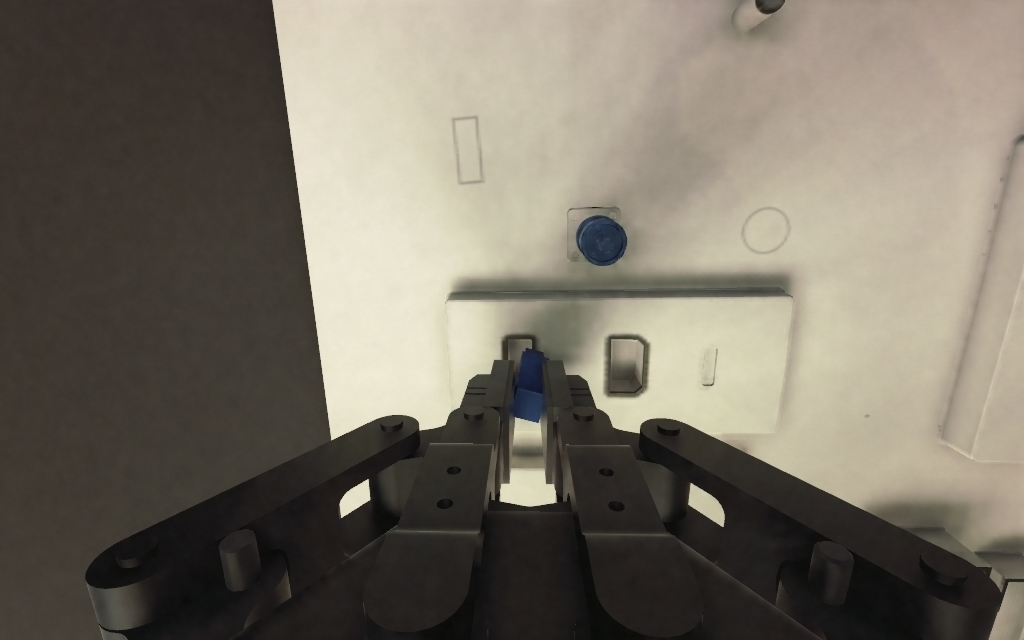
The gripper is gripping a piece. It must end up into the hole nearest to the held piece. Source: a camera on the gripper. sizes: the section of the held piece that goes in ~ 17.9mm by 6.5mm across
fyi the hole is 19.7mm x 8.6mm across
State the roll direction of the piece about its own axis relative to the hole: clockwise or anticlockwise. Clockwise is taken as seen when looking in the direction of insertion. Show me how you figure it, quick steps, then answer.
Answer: Across its leading end, its midline runs from (519, 371) to (537, 375)
Matched to the hole, that would run from (519, 373) to (537, 373)
So it's rolled about 14° clockwise
Answer: clockwise
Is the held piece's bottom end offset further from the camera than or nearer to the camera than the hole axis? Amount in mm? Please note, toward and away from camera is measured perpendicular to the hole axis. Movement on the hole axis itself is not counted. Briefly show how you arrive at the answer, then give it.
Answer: Leading end at (528, 373), hole at (520, 366)
Gap along the axis ≈ 0.7 mm
Pushed straight in, it lands at (528, 372)
Its miss has a component of 5.2 px further from the camera
Scale that way ≈ 2.66 px/mm
Offset = 5.2 / 2.66 = 2.0 mm
Answer: 2.0 mm further
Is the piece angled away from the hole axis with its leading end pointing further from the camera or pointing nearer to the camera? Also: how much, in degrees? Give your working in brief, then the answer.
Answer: Leading end at (528, 373)
20 mm back along its center line: (528, 396)
If it were straight, that would be at (528, 397)
The difference has a component of 0.6 px nearer to the camera
At about 2.96 px/mm, that's 0.6 / 2.96 = 0.2 mm
Its tail end leans asin(0.2 / 20) = 1° that way, so its leading end points further from the camera
Answer: 1 degree further
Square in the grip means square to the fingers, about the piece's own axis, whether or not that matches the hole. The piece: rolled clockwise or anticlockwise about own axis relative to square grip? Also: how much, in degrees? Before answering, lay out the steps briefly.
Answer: Across its leading end, its midline runs from (519, 371) to (537, 375)
Square in the fingers, that would run from (519, 372) to (537, 373)
So it's rolled about 13° clockwise
Answer: 13 degrees clockwise
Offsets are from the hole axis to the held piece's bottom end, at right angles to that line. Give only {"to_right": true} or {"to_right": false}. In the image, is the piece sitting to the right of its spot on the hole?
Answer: {"to_right": true}
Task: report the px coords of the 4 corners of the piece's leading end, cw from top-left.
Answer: (525, 347), (543, 351), (531, 397), (514, 393)
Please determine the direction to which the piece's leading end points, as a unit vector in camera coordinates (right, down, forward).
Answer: [0.03, -0.26, 0.96]
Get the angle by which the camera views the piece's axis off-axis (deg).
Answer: 22
